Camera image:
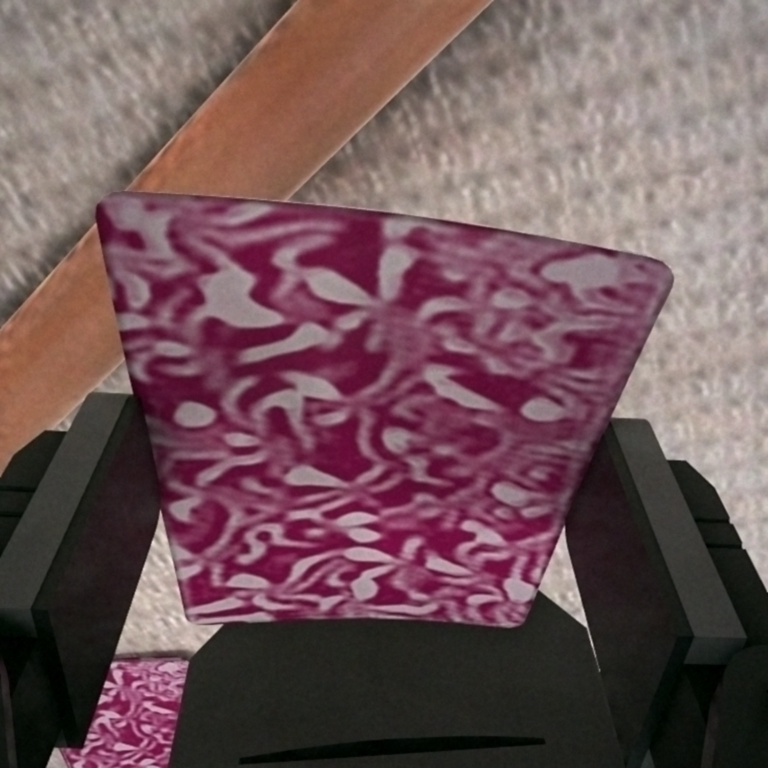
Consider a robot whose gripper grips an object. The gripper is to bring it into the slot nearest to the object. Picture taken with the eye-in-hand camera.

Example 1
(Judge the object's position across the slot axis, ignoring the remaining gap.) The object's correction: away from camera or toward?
Toward the camera.

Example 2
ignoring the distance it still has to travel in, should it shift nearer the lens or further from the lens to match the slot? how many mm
nearer the lens, 3.5 mm

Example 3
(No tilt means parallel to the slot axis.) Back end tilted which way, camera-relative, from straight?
Toward the camera.

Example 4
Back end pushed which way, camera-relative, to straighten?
Away from the camera.

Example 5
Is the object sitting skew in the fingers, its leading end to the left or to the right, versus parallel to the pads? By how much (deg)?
Right, 1°

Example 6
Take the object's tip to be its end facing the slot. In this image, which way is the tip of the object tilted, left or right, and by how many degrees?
Left, 5 degrees

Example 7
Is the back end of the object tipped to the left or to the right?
right
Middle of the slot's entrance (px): [391, 746]
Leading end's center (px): [358, 623]
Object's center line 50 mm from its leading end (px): [368, 445]
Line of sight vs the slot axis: 34°
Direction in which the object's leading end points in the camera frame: [-0.05, 0.68, 0.73]
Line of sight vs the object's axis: 27°
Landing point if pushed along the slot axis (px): [374, 732]
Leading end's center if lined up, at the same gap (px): [376, 636]
